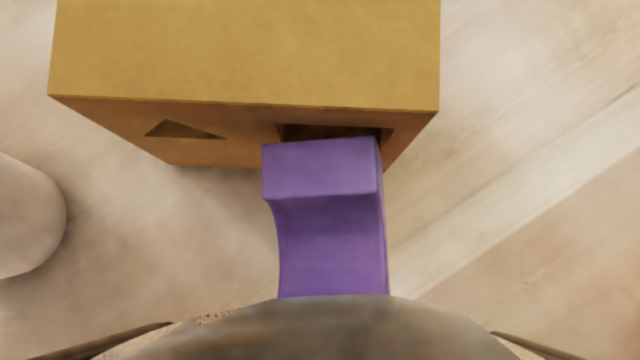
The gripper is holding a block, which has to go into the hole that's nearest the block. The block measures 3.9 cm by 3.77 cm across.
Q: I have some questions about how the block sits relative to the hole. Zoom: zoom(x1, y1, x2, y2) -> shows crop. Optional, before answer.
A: zoom(180, 90, 440, 350)
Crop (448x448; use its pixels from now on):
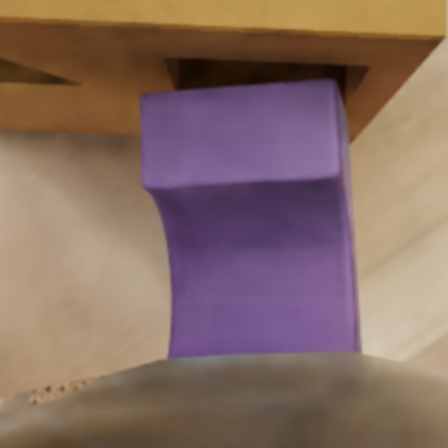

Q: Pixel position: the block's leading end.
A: (251, 105)

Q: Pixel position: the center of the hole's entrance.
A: (264, 84)

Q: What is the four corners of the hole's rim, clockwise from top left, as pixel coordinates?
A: (163, 57), (371, 66), (345, 106), (177, 99)

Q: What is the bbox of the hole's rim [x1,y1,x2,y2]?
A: [163, 57, 371, 106]

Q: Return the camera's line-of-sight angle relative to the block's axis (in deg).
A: 78°

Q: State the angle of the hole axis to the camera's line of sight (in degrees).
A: 78°

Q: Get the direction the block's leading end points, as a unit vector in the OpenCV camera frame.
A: [-0.04, -0.99, 0.16]

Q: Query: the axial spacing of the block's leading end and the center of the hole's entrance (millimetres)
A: 5.0 mm

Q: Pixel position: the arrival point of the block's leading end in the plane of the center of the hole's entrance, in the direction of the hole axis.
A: (252, 81)

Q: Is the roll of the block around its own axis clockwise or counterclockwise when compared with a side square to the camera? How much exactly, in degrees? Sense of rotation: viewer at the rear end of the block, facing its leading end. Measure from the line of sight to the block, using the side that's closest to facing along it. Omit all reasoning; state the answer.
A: Counterclockwise, 9°

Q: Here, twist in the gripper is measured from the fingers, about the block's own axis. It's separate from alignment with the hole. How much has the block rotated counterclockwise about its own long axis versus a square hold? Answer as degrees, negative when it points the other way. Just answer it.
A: 9

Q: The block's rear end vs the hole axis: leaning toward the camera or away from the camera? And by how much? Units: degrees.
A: Toward, 1°

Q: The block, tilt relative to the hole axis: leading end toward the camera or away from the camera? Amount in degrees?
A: Away, 1°

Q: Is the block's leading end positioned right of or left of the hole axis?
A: Left

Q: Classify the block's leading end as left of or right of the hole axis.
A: Left

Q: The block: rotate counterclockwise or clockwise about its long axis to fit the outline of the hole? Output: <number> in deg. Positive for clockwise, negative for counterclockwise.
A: 10
